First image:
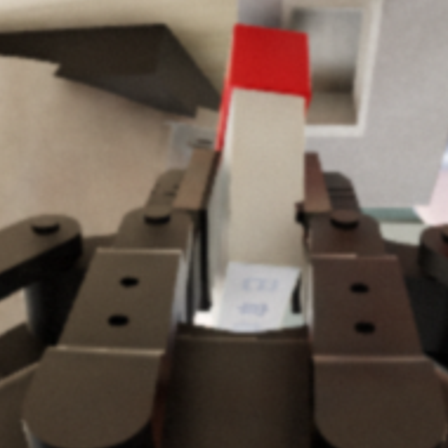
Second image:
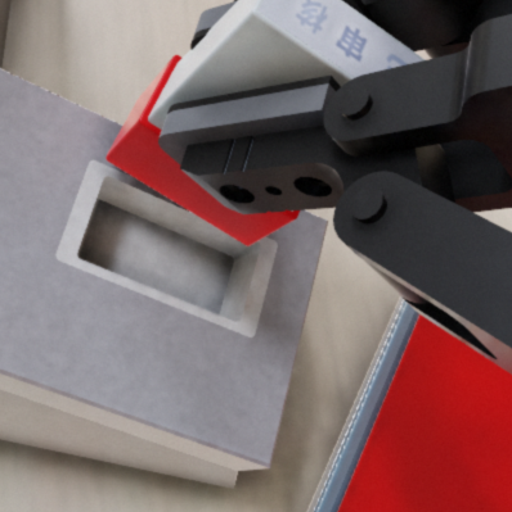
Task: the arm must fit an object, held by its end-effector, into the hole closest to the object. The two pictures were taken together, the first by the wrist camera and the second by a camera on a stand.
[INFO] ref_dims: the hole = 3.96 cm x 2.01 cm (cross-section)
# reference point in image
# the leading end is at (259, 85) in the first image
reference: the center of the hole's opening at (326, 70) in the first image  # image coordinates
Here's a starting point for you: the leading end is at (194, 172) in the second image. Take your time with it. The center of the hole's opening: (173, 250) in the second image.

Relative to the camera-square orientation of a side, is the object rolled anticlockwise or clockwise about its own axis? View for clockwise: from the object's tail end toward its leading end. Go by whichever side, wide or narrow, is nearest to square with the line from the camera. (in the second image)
Anticlockwise
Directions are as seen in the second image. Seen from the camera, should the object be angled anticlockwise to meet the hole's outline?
Yes
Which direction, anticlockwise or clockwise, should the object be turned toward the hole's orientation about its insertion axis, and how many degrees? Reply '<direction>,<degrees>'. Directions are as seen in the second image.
anticlockwise,9
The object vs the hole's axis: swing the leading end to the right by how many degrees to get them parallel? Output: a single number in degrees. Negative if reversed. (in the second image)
-1
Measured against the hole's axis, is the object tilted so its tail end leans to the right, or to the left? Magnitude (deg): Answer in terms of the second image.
1° left
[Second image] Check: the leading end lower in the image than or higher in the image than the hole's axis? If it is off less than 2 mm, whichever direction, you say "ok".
Higher
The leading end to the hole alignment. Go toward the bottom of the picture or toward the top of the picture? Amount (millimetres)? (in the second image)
17 mm down
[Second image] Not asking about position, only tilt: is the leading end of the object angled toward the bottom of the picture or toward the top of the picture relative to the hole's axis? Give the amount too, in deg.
1° down
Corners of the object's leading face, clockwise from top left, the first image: (234, 22), (308, 32), (281, 140), (216, 132)
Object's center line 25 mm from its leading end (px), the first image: (257, 157)
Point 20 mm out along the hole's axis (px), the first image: (332, 123)
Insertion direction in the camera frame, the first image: [0.00, -0.67, 0.74]
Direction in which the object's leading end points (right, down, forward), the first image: [0.01, -0.68, 0.73]
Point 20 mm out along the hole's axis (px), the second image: (211, 225)
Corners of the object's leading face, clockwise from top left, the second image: (139, 96), (277, 183), (248, 248), (103, 159)
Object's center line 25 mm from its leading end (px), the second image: (242, 131)
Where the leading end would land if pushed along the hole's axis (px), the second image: (186, 178)
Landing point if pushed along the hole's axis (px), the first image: (259, 75)
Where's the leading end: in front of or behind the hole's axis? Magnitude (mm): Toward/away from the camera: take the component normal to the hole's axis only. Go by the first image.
1 mm behind
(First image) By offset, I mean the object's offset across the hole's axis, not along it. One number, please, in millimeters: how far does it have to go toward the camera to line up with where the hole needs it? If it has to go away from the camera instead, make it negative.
+1 mm
